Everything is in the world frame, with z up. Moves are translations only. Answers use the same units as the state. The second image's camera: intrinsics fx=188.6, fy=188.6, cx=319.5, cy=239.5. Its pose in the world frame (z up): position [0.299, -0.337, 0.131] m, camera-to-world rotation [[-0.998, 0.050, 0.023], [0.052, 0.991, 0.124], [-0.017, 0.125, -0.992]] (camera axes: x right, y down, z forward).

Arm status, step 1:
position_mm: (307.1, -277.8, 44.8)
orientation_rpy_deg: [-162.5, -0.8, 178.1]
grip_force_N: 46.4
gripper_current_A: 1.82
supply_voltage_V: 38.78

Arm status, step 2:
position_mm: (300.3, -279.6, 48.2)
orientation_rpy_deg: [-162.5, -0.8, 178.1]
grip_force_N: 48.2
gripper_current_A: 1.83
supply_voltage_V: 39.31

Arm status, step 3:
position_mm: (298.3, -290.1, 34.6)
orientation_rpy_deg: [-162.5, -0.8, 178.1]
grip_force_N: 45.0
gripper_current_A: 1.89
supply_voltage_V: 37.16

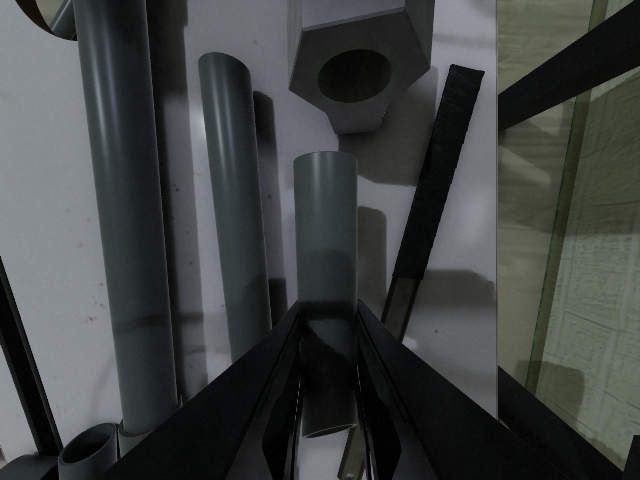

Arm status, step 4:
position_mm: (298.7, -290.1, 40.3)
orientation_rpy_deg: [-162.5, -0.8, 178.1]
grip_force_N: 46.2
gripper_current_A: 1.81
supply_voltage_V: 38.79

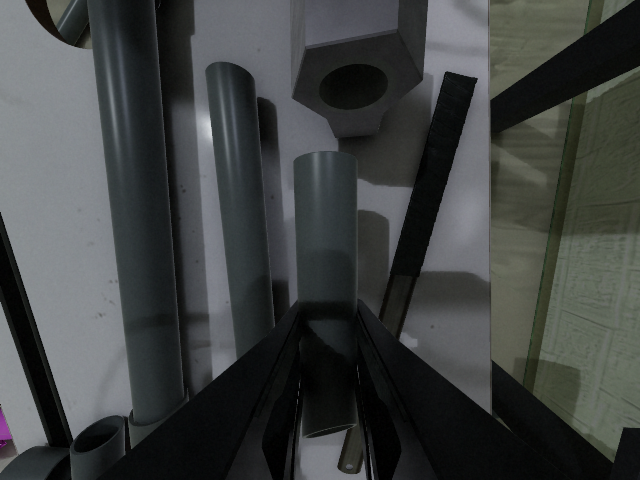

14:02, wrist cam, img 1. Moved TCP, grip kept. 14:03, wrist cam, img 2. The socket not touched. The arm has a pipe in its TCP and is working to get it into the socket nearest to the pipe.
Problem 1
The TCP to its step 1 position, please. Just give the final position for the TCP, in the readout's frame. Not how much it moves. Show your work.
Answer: Now at (298.7, -290.1, 40.3)
Move by (8.4, 12.3, 4.5)
x: 298.7 + 8.4 = 307.1
y: -290.1 + 12.3 = -277.8
z: 40.3 + 4.5 = 44.8
Answer: (307.1, -277.8, 44.8)

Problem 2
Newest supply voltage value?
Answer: 38.79 V

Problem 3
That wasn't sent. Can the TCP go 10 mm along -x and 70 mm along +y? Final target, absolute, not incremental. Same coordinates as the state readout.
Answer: (288.7, -220.1, 40.3)
